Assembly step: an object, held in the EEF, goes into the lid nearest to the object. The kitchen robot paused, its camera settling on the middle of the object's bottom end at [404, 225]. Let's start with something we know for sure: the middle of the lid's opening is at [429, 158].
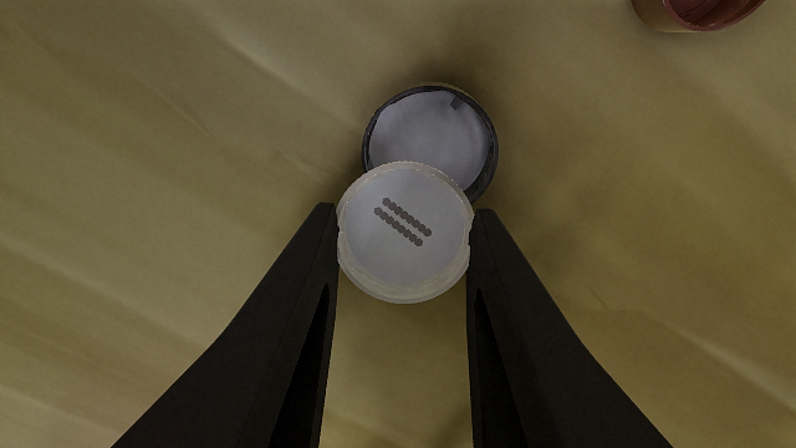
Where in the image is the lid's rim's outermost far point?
[429, 217]
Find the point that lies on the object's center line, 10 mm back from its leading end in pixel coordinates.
[404, 235]
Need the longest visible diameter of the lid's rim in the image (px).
131
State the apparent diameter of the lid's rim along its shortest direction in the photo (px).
126
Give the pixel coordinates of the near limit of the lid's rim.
[429, 89]
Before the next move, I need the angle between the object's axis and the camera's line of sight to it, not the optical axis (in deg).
12
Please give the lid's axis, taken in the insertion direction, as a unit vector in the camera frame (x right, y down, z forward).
[0.04, -0.44, 0.90]
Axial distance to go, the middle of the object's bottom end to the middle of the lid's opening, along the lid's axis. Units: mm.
36.7 mm
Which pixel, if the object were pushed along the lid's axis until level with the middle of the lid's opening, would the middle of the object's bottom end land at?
[407, 174]
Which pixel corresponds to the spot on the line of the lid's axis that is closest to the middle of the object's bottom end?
[433, 203]
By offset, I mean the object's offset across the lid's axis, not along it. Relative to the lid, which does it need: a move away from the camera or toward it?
toward
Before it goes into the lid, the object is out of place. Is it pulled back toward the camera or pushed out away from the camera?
Pushed out
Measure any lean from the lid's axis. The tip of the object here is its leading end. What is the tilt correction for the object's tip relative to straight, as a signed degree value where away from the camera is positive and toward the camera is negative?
-14°
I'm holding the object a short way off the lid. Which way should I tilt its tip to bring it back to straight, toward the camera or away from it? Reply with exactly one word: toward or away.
toward
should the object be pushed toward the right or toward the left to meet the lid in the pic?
toward the right
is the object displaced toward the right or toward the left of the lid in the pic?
toward the left
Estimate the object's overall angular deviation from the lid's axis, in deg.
15
